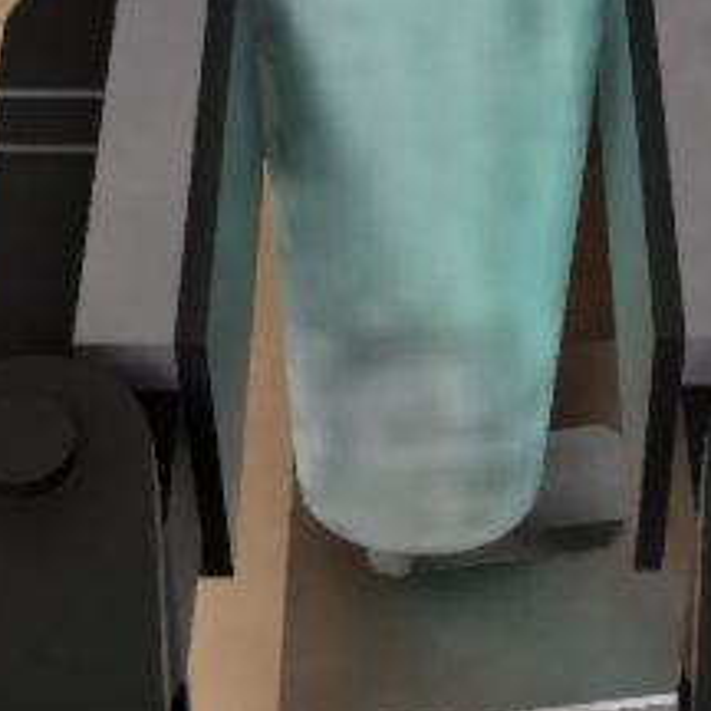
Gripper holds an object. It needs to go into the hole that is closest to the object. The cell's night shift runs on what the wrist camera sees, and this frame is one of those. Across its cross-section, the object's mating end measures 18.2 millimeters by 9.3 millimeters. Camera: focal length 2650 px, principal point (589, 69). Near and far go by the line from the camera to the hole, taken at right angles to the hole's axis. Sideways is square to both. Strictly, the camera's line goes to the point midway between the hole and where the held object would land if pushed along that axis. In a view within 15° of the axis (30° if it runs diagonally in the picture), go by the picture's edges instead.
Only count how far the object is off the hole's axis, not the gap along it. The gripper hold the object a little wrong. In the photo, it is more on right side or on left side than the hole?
Left side
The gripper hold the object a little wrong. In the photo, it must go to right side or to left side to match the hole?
Right side
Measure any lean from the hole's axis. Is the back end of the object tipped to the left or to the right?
right
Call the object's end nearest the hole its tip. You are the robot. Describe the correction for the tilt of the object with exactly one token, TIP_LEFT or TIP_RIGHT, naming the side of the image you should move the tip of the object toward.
TIP_RIGHT
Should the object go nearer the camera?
No
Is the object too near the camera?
Yes
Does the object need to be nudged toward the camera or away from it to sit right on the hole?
Away from it
